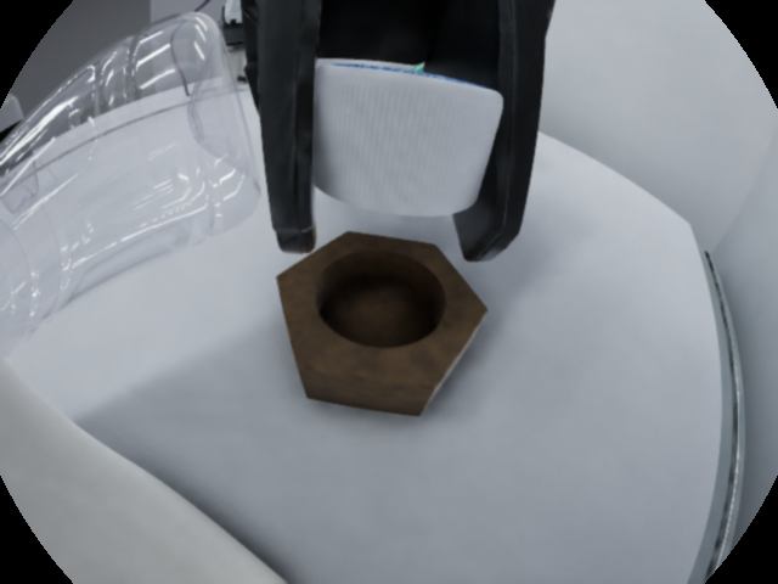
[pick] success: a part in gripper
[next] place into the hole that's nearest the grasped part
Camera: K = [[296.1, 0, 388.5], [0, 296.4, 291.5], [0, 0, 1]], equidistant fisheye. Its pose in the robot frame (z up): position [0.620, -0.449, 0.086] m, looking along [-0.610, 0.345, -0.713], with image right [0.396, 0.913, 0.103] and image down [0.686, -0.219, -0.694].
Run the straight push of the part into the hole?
Yes. It's lined up and straight, so push it straight in.

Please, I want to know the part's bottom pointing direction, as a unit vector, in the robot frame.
[0.01, -0.03, -1.00]

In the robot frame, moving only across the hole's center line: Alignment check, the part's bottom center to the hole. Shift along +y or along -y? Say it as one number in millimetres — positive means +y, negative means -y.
0.0

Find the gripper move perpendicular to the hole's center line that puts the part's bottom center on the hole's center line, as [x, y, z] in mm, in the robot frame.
[0.4, 0.0, 0.0]

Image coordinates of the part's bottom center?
(394, 174)

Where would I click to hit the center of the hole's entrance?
(381, 291)

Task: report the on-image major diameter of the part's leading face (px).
170

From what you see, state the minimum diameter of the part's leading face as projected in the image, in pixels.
64

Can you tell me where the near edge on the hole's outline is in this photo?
(374, 347)

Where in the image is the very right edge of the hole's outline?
(446, 299)

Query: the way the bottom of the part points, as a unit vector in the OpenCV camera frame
[-0.13, 0.71, 0.70]

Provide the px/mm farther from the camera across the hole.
3.0

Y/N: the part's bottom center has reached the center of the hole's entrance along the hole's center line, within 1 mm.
No

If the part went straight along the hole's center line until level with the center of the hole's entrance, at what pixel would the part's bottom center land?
(380, 290)

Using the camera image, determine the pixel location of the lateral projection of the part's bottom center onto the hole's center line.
(395, 175)

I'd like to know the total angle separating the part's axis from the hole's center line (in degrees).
2
